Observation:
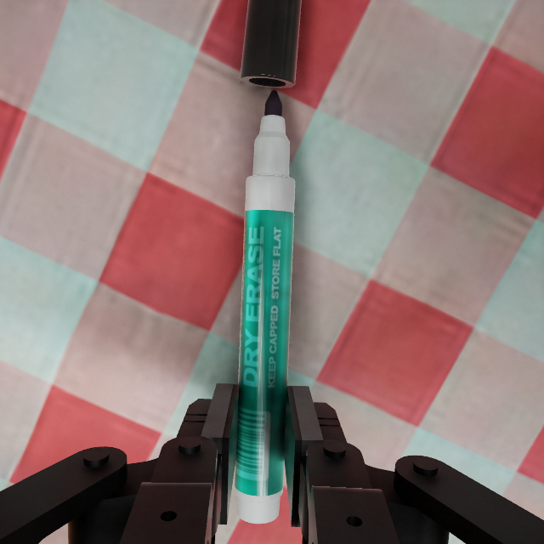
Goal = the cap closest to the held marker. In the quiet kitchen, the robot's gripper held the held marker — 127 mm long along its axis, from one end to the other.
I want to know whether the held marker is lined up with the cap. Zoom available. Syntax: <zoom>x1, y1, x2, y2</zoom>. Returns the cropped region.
<zoom>220, 40, 340, 160</zoom>
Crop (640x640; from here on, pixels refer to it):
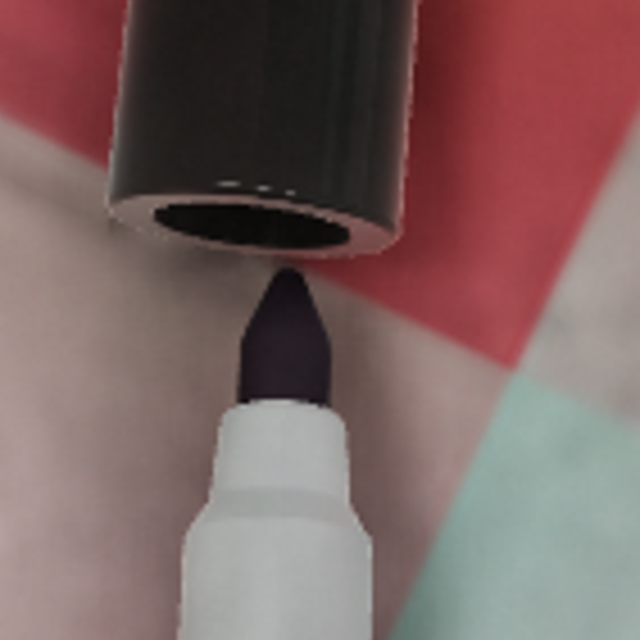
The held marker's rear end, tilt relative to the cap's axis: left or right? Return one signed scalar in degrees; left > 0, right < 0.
-3.3
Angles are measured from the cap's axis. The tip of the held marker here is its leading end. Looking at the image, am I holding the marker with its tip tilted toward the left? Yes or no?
Yes
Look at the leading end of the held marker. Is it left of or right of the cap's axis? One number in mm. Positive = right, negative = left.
2.3
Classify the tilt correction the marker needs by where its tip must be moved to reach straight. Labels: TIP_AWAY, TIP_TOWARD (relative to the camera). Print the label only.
TIP_TOWARD
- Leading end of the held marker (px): [288, 271]
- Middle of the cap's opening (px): [252, 226]
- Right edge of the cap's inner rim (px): [350, 237]
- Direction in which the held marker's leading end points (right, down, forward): [0.04, -1.00, -0.02]
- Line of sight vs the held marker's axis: 71.1°
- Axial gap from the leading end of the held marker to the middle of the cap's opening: 2.2 mm
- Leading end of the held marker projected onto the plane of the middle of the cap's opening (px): [292, 230]
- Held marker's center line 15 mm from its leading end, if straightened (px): [261, 546]
